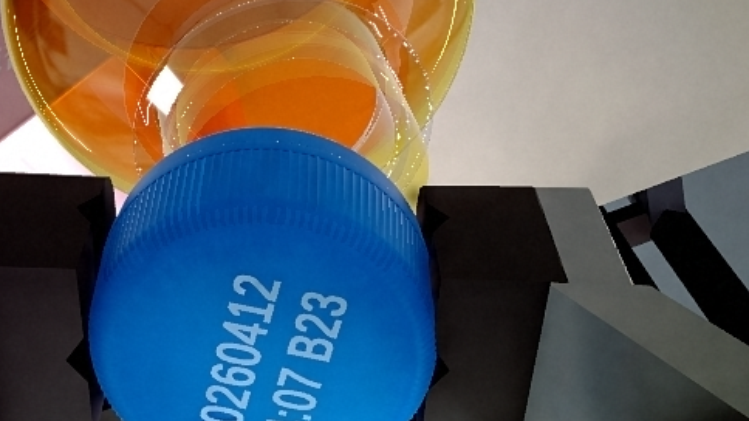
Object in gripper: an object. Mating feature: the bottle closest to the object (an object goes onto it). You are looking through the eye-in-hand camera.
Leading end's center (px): (268,267)
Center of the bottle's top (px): (291,154)
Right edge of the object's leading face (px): (422,235)
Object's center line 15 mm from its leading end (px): (260,370)
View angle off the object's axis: 32°
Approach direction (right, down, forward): [-0.19, -0.64, 0.75]
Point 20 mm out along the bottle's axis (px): (334,284)
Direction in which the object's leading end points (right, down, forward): [0.02, -0.52, 0.85]

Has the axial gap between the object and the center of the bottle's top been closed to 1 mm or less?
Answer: No
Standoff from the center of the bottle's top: 17 mm
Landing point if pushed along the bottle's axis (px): (239,159)

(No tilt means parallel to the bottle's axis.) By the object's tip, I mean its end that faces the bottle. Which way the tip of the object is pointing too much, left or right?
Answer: It points too much to the right.

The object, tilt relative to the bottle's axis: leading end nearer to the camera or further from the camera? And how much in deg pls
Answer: Further, 12°

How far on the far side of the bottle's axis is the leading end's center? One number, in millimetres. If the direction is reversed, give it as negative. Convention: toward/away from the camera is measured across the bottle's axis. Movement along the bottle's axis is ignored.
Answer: -1

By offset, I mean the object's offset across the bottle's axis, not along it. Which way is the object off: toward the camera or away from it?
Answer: Toward the camera, 1 mm.

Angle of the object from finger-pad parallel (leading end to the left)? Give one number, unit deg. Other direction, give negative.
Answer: -1
